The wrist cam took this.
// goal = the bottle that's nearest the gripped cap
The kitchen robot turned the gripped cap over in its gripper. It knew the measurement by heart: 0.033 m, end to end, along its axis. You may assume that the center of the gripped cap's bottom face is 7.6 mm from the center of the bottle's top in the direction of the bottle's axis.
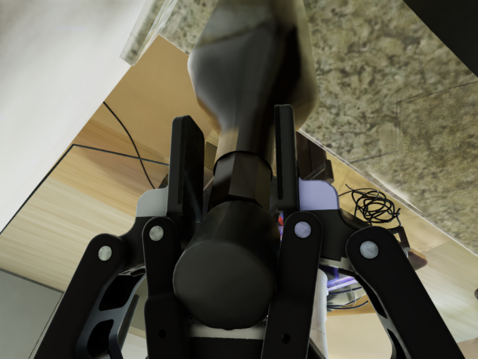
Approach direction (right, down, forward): [0.10, -0.68, 0.73]
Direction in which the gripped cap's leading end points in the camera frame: [0.16, -0.32, 0.93]

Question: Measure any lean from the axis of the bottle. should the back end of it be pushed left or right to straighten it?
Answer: right

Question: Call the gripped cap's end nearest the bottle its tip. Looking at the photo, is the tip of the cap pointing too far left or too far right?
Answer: It's pointing too far right.
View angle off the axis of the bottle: 50 deg
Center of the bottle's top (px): [236, 216]
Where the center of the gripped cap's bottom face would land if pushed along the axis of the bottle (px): [242, 221]

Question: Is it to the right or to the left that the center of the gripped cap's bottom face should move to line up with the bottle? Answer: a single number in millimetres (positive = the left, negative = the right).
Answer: 2.3

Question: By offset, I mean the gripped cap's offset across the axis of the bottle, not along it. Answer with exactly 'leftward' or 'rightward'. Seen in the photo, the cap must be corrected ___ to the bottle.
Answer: leftward

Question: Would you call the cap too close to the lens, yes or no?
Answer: No

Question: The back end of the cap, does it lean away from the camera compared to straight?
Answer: No

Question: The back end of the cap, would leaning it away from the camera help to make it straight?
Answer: Yes
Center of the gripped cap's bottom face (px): [240, 236]
